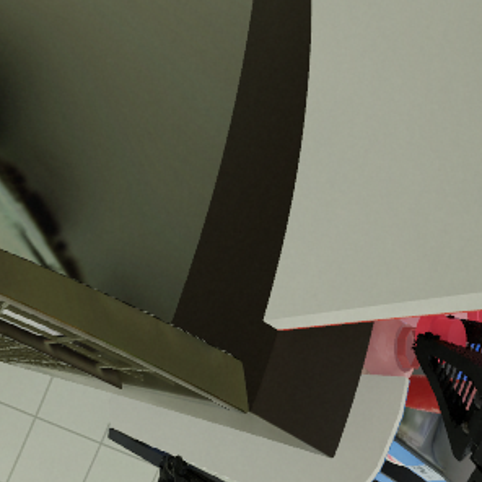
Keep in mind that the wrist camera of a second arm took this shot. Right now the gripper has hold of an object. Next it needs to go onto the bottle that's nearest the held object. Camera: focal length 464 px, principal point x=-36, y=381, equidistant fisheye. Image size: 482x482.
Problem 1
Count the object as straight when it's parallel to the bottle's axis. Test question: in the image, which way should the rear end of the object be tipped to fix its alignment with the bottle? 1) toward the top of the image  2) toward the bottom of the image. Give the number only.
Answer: 1

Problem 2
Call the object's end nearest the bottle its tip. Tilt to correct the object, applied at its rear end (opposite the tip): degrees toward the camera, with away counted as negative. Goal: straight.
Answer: -4°

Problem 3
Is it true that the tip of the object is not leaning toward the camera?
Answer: Yes

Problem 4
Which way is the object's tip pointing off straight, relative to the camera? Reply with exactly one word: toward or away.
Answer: away

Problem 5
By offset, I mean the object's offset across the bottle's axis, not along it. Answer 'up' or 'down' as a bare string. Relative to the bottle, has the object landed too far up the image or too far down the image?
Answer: up
